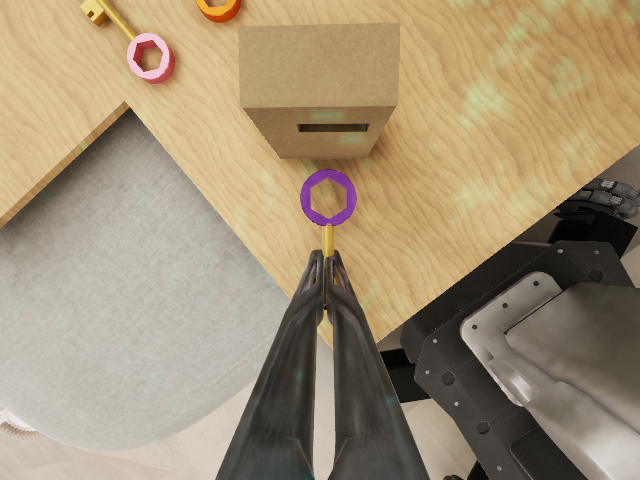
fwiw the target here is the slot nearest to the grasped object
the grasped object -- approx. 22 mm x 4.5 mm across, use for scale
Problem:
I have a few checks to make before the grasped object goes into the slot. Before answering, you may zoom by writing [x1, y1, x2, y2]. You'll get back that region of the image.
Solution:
[230, 70, 450, 290]
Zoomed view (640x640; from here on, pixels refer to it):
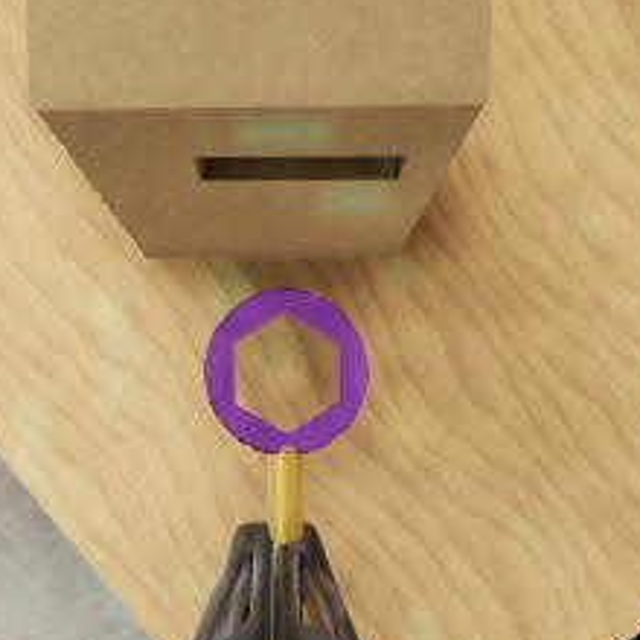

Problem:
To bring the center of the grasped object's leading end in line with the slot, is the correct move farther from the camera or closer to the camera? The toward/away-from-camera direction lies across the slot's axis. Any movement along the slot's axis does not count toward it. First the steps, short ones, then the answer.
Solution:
Leading end at [285, 292], slot at [299, 168]
Gap along the axis ≈ 12.6 mm
Pushed straight in, it lands at [286, 196]
Its miss has a component of 27.2 px farther from the camera
Scale that way ≈ 2.98 px/mm
Offset = 27.2 / 2.98 = 9.1 mm
Answer: closer

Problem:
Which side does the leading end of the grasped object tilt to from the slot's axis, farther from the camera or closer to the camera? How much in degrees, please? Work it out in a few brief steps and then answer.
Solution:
If it were straight, the grasped object would be seen about 78° from end-on
It's seen about 77° from end-on
Its back end leans 78 - 77 = 1° closer to the camera, so its leading end points farther from the camera
Answer: 1 degree farther

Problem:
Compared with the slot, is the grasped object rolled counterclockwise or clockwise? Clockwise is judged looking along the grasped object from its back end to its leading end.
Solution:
clockwise

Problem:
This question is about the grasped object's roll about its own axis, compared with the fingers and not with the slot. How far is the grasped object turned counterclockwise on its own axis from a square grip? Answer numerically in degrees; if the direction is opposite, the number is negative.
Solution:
-7

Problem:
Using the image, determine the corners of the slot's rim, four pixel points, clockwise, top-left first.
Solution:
[193, 157], [407, 155], [397, 179], [200, 181]

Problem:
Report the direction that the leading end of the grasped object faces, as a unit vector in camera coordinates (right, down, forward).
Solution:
[0.00, -1.00, -0.06]

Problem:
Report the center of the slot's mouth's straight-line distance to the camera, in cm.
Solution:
9.2 cm

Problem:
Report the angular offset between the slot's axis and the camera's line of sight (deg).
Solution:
69

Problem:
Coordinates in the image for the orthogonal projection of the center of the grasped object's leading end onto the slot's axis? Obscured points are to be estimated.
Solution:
[298, 275]

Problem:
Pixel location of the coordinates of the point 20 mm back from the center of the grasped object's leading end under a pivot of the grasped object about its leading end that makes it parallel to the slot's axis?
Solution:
[284, 441]

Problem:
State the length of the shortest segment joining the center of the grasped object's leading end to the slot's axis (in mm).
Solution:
9.3
